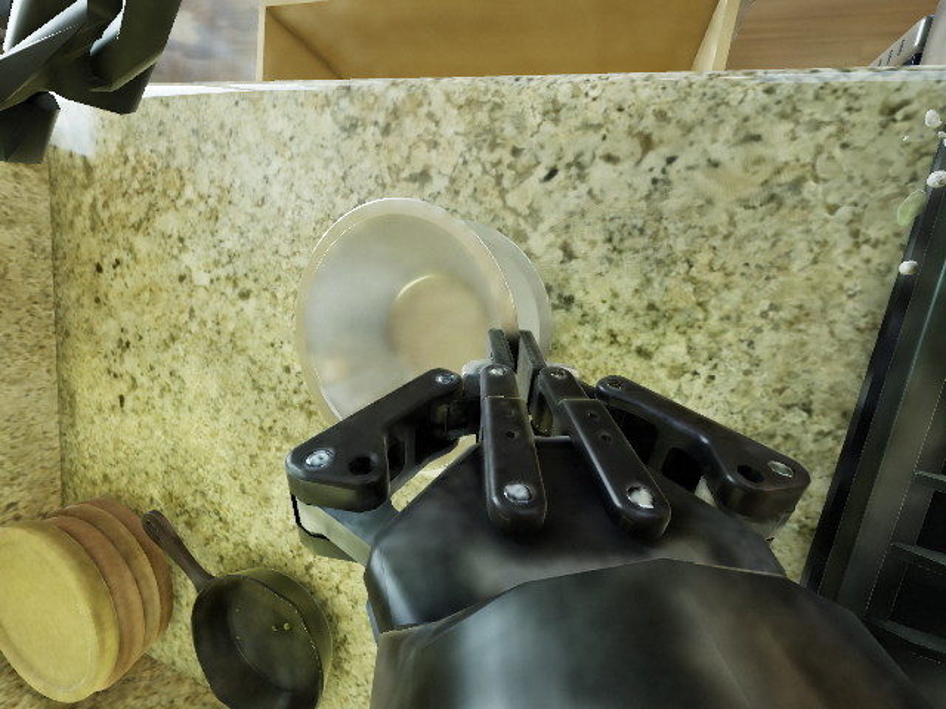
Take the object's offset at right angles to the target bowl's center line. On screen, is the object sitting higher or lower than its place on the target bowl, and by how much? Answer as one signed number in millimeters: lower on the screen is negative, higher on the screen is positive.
-1.6 mm

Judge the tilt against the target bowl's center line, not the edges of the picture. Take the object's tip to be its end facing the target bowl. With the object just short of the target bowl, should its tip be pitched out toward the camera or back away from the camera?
Back away from the camera

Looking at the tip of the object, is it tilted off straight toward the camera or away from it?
Toward

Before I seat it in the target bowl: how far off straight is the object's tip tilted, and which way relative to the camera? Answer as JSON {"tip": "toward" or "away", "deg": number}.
{"tip": "toward", "deg": 9}
